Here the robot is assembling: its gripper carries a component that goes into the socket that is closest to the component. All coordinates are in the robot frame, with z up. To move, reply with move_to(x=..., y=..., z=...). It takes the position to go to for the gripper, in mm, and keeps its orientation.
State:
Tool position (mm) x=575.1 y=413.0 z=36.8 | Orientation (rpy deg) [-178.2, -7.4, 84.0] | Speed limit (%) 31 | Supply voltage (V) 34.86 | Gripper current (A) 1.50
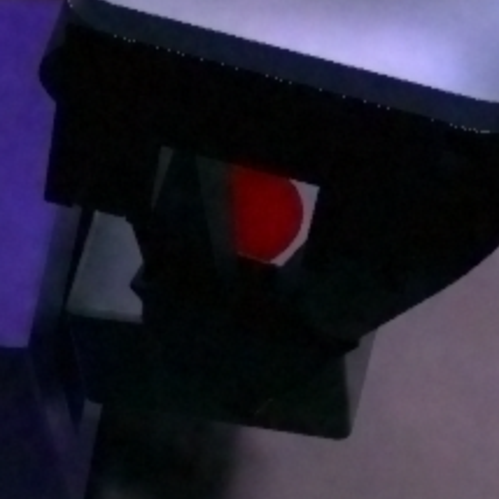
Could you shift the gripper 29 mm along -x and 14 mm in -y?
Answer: move_to(x=546.1, y=399.0, z=36.8)
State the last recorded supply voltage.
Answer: 34.86 V
